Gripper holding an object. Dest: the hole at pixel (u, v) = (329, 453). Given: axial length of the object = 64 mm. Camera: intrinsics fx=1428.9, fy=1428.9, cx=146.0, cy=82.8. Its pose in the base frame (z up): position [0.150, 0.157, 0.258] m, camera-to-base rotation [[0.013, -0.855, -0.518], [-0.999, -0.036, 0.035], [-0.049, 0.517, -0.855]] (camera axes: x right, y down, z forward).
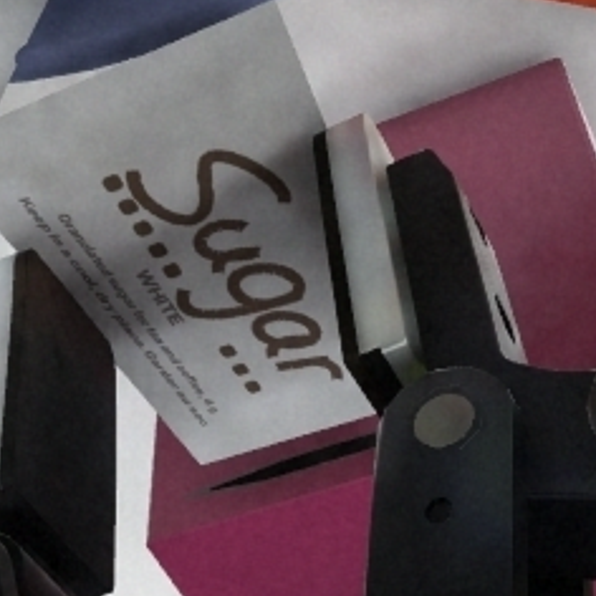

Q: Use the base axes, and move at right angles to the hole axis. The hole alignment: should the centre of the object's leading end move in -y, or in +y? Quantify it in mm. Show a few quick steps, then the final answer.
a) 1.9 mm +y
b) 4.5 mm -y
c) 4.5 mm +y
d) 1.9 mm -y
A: Move right ≈ 0.1 mm, along [0.44, -0.84, -0.33]
Move away from the camera ≈ 6.8 mm, along [-0.15, 0.29, -0.95]
y: 0.1 × -0.84 + 6.8 × 0.29 = 1.9 mm
Answer: a

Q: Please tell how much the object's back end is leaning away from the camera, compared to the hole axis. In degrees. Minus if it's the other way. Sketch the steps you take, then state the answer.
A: If it were straight, the object would be seen about 49° from end-on
It's seen about 43° from end-on
Its back end leans 49 - 43 = 6° toward the camera, so its leading end points away from the camera
Answer: -6

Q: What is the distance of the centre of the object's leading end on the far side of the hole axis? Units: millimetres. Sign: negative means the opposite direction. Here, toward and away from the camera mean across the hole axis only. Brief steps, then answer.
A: Leading end at (315, 430), hole at (329, 453)
Gap along the axis ≈ 10.8 mm
Pushed straight in, it lands at (347, 484)
Its miss has a component of 35.4 px toward the camera
Scale that way ≈ 5.18 px/mm
Offset = 35.4 / 5.18 = 6.8 mm
Answer: -6.8

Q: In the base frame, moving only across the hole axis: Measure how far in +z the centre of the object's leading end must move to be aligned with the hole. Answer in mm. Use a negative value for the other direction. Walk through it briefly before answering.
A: Move right ≈ 0.1 mm, along [0.44, -0.84, -0.33]
Move away from the camera ≈ 6.8 mm, along [-0.15, 0.29, -0.95]
z: 0.1 × -0.33 + 6.8 × -0.95 = -6.5 mm
Answer: -6.5

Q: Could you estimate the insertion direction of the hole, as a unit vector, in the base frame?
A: [-0.89, -0.46, 0.00]

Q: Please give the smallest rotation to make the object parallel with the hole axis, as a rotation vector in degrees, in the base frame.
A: [-2, 5, 1]

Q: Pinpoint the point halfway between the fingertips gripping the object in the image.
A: (203, 227)

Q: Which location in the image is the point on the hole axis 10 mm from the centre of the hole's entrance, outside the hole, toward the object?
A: (301, 405)

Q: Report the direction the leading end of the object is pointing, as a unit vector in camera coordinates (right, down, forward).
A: [0.44, 0.73, 0.53]

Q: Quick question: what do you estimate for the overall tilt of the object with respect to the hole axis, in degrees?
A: 5°
